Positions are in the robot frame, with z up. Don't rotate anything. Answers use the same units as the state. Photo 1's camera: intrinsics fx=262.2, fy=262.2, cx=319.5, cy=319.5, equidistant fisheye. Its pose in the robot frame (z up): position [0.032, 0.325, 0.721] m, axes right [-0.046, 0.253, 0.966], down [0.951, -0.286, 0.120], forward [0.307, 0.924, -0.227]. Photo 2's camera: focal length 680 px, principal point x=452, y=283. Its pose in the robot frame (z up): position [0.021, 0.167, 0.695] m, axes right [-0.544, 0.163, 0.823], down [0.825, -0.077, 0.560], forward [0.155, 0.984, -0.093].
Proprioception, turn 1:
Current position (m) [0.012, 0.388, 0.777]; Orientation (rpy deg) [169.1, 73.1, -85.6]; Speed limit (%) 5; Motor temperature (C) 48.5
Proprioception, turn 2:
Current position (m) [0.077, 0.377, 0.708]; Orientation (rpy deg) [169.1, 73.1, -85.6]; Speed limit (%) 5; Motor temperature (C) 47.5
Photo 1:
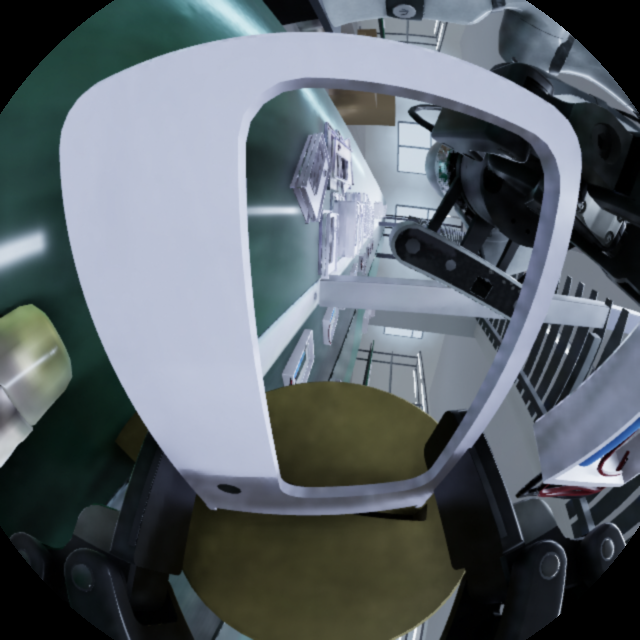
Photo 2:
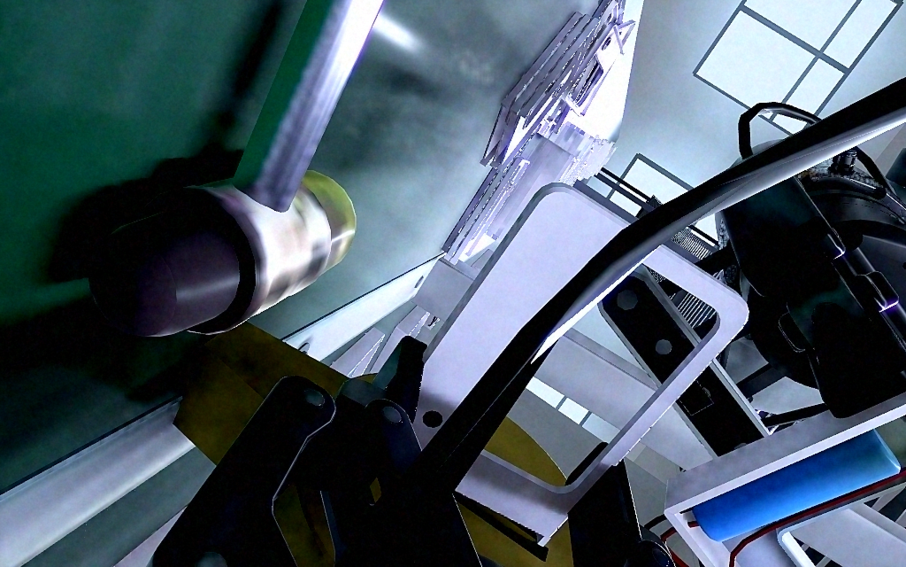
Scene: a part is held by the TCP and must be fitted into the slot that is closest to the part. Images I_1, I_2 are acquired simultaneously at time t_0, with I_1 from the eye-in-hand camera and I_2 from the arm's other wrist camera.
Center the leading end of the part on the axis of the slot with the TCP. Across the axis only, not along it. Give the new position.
[0.076, 0.382, 0.709]
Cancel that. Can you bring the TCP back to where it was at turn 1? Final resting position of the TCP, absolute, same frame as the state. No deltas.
[0.012, 0.388, 0.777]
